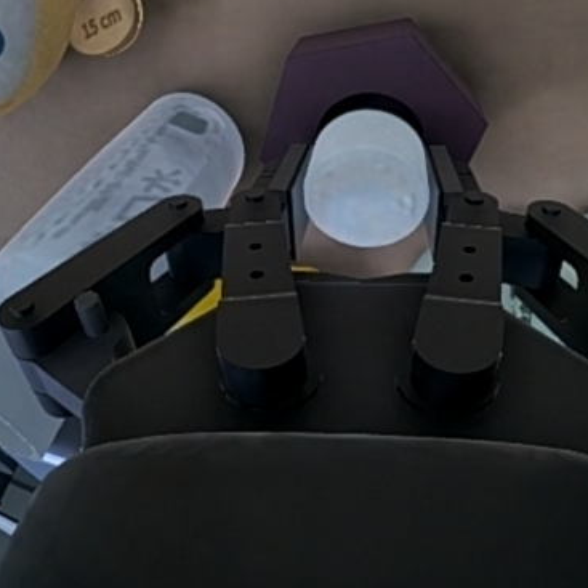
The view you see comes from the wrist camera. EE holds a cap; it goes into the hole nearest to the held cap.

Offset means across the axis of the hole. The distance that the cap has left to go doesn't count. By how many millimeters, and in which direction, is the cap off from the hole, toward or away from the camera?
1.6 mm away from the camera
